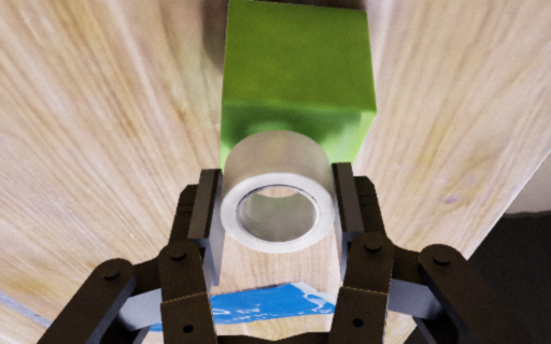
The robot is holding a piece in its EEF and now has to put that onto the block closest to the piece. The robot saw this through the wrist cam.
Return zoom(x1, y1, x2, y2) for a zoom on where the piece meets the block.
zoom(140, 0, 470, 330)
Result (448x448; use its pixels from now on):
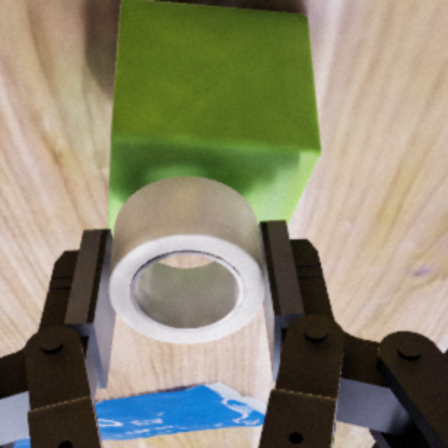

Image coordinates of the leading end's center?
[186, 233]

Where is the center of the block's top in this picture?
[204, 202]

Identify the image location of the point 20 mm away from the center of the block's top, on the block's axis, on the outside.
[204, 264]

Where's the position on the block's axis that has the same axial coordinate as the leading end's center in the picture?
[204, 237]

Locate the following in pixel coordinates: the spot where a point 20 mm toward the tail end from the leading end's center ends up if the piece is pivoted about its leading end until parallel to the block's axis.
[185, 299]

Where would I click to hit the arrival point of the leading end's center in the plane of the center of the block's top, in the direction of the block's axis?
[186, 197]

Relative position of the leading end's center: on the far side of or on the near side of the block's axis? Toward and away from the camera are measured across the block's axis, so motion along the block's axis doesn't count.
near side

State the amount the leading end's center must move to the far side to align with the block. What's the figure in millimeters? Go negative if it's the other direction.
+2.6

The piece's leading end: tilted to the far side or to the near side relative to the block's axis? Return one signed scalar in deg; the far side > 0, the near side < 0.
+20

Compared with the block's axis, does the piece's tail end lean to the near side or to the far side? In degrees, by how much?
near side, 20°

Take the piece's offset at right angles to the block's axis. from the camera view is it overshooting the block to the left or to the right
to the left
